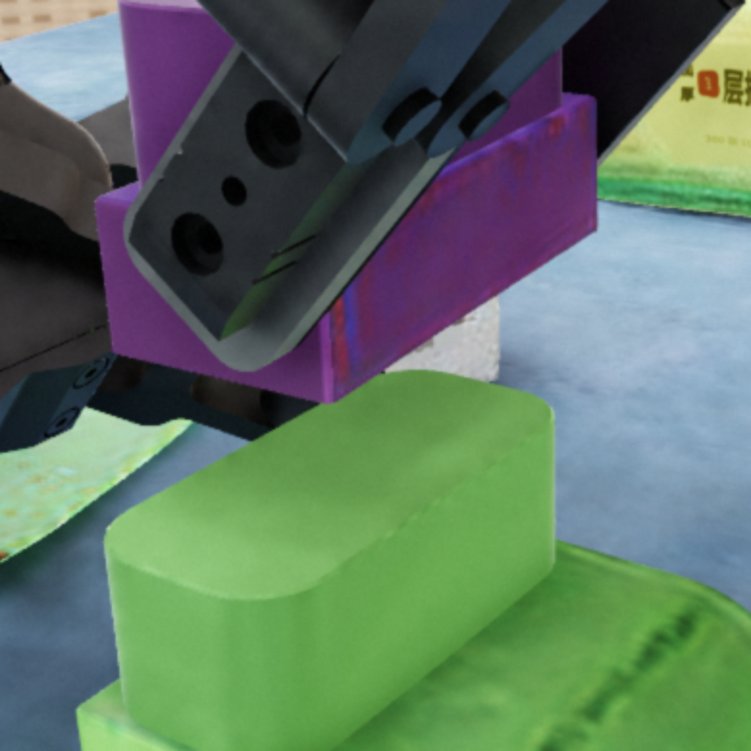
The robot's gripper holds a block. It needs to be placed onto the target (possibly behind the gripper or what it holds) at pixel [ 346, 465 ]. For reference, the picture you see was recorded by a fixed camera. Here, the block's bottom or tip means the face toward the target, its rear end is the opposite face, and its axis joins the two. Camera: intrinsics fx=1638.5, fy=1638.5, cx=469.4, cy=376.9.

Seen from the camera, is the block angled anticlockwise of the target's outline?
Yes

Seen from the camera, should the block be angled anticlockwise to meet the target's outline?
No

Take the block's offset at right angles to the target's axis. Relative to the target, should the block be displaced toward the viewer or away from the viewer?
Toward the viewer

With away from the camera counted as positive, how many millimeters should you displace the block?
-20.5 mm

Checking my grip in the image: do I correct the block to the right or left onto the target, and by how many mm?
Left, 4.6 mm

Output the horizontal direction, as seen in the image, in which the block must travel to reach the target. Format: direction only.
left

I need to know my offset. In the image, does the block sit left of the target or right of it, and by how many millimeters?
Right of it, 4.6 mm
